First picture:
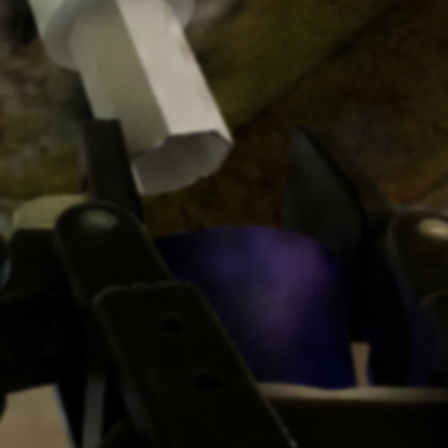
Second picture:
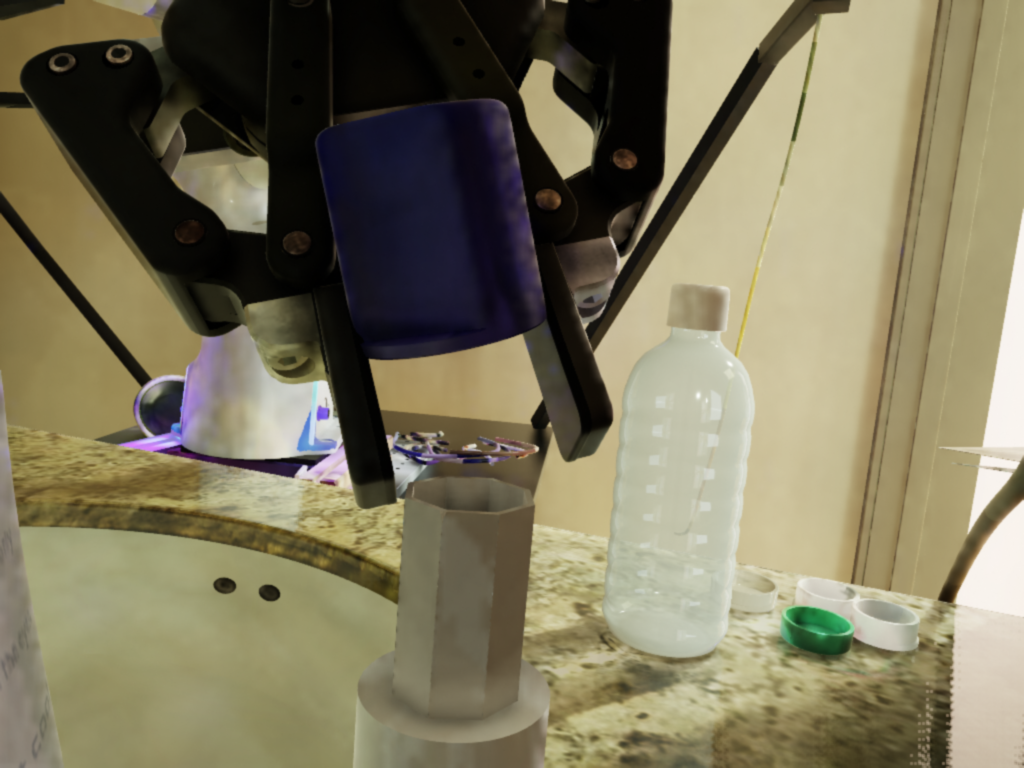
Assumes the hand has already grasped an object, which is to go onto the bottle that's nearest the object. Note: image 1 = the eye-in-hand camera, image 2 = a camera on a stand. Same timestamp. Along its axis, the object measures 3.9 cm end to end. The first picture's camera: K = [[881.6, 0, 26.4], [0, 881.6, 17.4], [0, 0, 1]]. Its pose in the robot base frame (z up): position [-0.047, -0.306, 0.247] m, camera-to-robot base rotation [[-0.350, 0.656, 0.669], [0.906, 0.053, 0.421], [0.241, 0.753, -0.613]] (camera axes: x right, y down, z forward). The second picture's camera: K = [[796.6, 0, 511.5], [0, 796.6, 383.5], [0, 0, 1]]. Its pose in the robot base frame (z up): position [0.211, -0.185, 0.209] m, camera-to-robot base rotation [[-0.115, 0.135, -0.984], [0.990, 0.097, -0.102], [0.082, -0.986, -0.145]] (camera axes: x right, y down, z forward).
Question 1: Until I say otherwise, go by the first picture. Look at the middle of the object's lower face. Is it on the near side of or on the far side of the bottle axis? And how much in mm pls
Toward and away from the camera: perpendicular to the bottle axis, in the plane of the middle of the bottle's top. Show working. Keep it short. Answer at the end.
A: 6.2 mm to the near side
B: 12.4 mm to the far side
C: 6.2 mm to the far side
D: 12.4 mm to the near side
The first picture: leading end at (225, 267), bottle at (176, 163)
The second picture: leading end at (453, 333), bottle at (470, 493)
Let g be the gap along the axis, d the offset away from the first picture's camera, and s the offset to the right in the first picture
s ≈ 1.2 mm
In the first picture it looks 18.6 mm out along the axis: 0.9 g + 0.44 d = 18.6
In the second picture it looks 28.8 mm out along the axis: 0.96 g - 0.24 d + 0.14 s = 28.8
Solving: g = 26.7 mm, d = -12.4 mm
=> D

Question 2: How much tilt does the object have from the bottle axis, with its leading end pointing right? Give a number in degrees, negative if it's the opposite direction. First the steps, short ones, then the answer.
Leading end at (225, 267)
10 mm back along its center line: (232, 328)
If it were straight, that would be at (249, 325)
The difference has a component of 17.1 px left
At about 6.31 px/mm, that's 17.1 / 6.31 = 2.7 mm
Its back end leans asin(2.7 / 10) = 16° that way, so its leading end points right
=> 16
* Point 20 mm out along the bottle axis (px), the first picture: (214, 257)
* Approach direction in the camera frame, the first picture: [-0.24, -0.75, 0.61]
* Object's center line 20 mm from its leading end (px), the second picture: (431, 224)
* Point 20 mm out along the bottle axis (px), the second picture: (478, 380)
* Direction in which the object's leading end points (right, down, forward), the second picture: [0.17, 0.95, 0.25]
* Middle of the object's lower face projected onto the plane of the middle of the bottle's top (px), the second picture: (443, 474)
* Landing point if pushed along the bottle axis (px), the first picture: (171, 133)

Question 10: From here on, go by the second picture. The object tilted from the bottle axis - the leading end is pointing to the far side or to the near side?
Far side

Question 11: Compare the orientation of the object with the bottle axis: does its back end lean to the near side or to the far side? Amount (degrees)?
6° to the near side

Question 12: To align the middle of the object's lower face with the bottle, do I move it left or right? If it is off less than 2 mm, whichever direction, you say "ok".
Right

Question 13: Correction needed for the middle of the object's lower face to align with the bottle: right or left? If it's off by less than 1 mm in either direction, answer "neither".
Right
